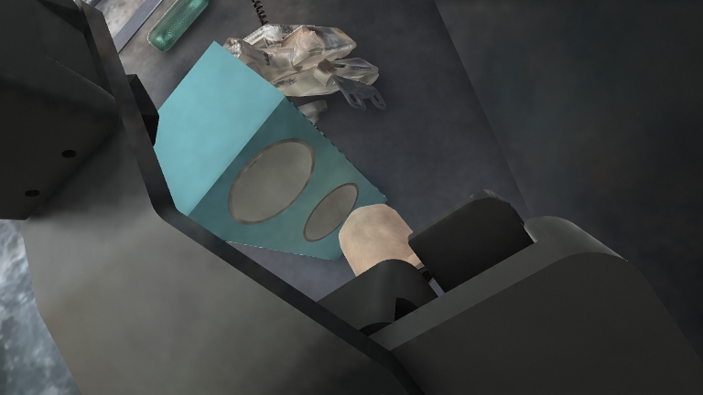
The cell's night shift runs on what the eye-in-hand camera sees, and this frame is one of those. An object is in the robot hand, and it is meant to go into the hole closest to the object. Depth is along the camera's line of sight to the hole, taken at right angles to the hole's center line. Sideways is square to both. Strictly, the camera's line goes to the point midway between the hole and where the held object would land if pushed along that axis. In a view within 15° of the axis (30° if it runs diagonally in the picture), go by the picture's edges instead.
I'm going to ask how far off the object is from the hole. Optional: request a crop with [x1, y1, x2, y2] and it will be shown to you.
[280, 130, 440, 290]
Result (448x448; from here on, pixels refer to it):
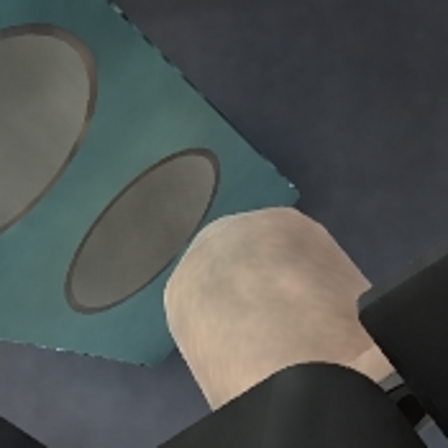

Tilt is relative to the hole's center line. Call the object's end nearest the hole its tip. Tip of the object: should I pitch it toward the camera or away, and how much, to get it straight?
Toward, 6.2°

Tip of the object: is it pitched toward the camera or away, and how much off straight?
Away, 6.2°

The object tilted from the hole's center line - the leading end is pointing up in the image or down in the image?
up

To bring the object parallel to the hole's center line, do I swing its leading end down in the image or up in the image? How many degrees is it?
down, 13.5°

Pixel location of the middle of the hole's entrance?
(146, 233)

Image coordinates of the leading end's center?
(216, 234)

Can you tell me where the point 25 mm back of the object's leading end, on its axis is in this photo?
(295, 351)

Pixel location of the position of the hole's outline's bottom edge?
(82, 305)

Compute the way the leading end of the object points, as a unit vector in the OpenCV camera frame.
[-0.49, -0.72, 0.49]

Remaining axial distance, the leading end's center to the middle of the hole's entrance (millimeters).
9.6 mm

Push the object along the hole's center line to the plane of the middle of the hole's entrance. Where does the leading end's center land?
(177, 200)
